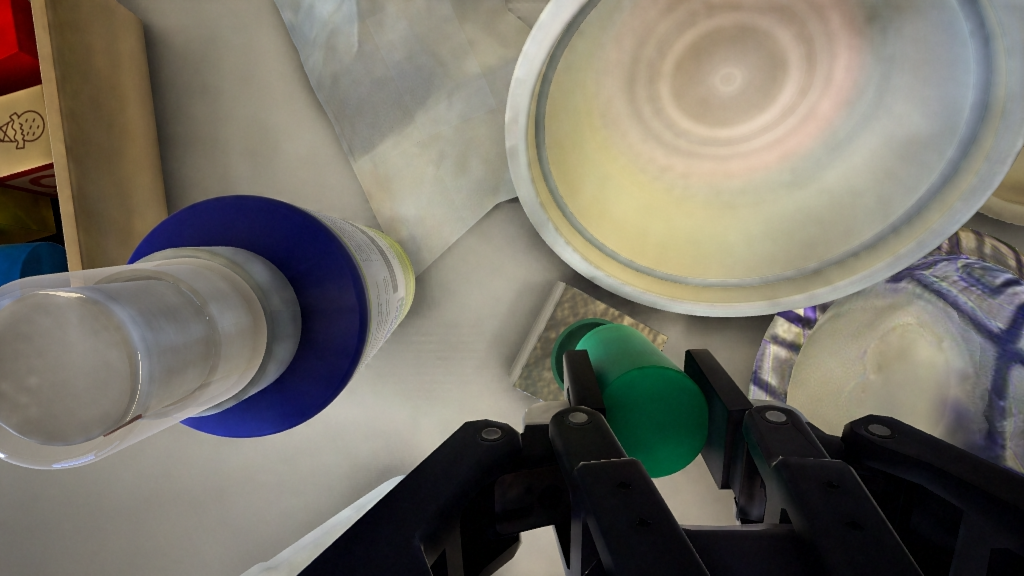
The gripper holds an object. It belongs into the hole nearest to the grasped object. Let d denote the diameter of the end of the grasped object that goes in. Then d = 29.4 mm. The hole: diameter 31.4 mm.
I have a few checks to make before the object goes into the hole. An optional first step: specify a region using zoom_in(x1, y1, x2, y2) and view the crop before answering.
zoom_in(530, 240, 740, 450)
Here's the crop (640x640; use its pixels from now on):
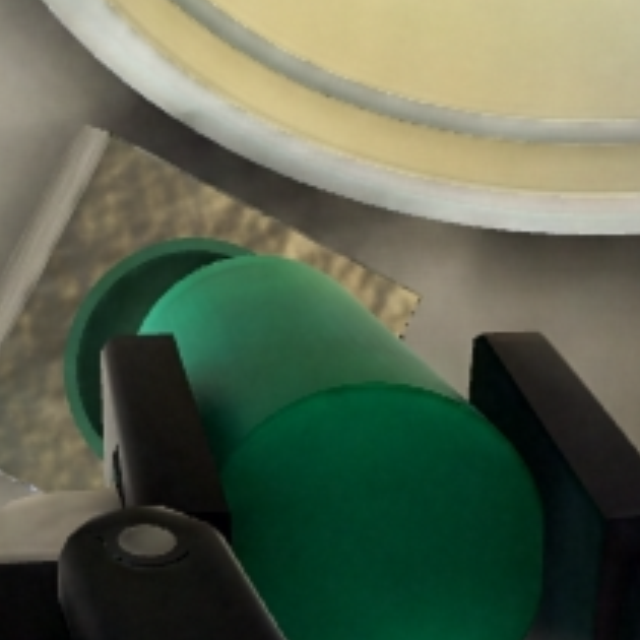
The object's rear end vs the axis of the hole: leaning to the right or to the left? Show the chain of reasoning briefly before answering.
Leading end at [254, 379]
50 mm back along its center line: [350, 522]
If it were straight, that would be at [405, 487]
The difference has a component of 53.7 px to the left
At about 11.15 px/mm, that's 53.7 / 11.15 = 4.8 mm
Its rear end leans asin(4.8 / 50) = 6° that way, so its leading end points to the right
So: left
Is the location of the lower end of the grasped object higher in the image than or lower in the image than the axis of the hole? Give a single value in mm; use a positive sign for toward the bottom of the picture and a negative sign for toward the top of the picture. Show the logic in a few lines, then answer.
Leading end at [254, 379], hole at [192, 366]
Gap along the axis ≈ 33.0 mm
Pushed straight in, it lands at [190, 333]
Its miss has a component of 33.8 px toward the top of the picture
Scale that way ≈ 7.39 px/mm
Offset = 33.8 / 7.39 = 4.6 mm
So: -4.6
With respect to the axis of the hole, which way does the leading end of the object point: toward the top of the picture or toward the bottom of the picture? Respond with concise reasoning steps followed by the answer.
Leading end at [254, 379]
50 mm back along its center line: [350, 522]
If it were straight, that would be at [405, 487]
The difference has a component of 34.3 px toward the bottom of the picture
At about 11.28 px/mm, that's 34.3 / 11.28 = 3.0 mm
Its rear end leans asin(3.0 / 50) = 3° that way, so its leading end points toward the top of the picture
So: up
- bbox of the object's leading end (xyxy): [128, 254, 381, 502]
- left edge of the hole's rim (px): [76, 368]
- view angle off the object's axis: 17 deg
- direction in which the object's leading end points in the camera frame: [0.01, -0.12, 0.99]
